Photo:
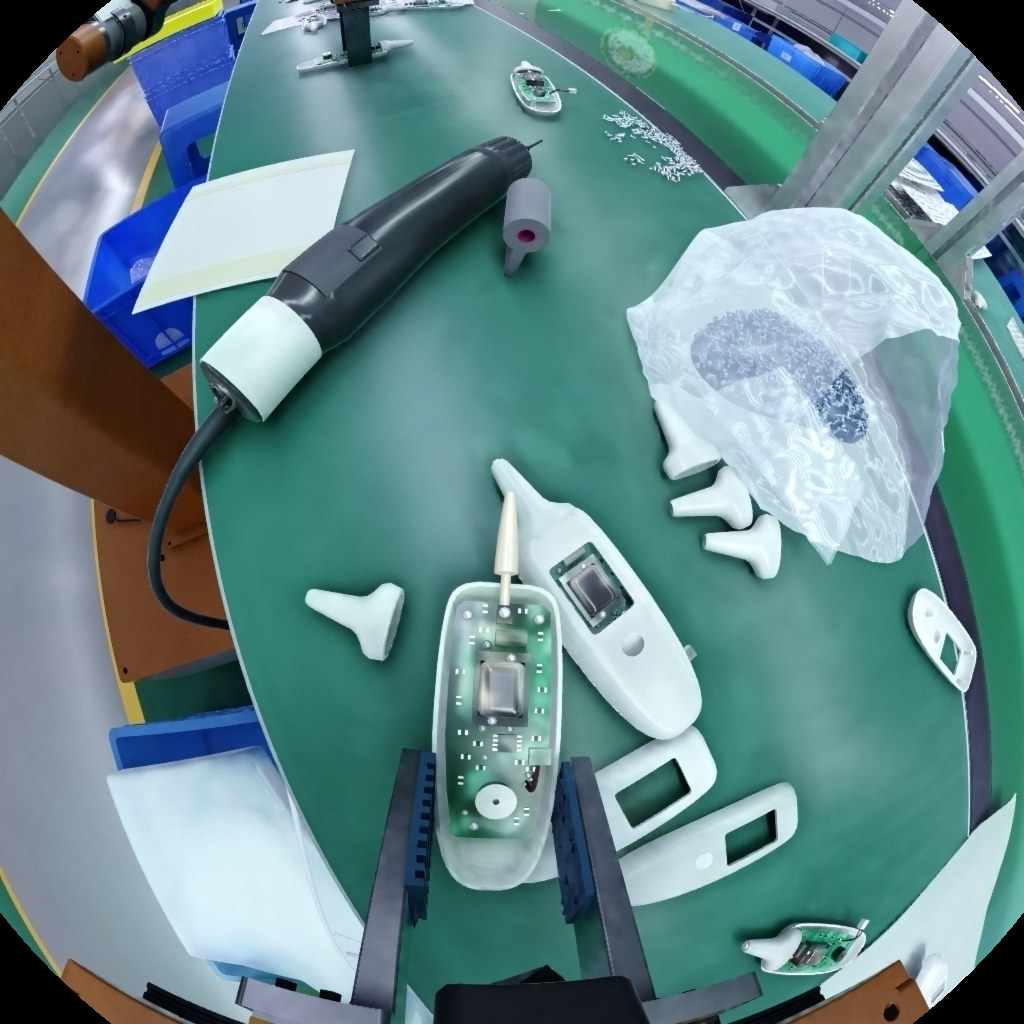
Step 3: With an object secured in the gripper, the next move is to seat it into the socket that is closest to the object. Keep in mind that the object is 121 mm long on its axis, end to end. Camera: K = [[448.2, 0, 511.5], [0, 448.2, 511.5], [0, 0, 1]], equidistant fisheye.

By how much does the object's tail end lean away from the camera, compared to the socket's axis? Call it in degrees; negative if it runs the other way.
-5
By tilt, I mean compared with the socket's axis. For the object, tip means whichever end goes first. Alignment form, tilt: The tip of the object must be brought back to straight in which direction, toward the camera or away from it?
The tip must be brought back 5° toward the camera.
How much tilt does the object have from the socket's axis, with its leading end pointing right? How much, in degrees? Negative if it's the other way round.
0
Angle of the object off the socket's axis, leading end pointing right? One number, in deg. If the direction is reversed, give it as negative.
0
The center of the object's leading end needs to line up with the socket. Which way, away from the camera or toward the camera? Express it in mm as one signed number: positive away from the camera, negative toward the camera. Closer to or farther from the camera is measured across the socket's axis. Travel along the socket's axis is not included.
4
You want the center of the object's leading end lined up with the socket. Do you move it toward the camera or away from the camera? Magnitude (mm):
4 mm away
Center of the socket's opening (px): x=526, y=236
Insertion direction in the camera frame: [0.05, -0.97, 0.25]
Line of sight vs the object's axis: 68°
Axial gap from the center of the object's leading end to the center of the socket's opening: 118 mm
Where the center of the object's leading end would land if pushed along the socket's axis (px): x=525, y=230
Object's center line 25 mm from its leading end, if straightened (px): x=505, y=576
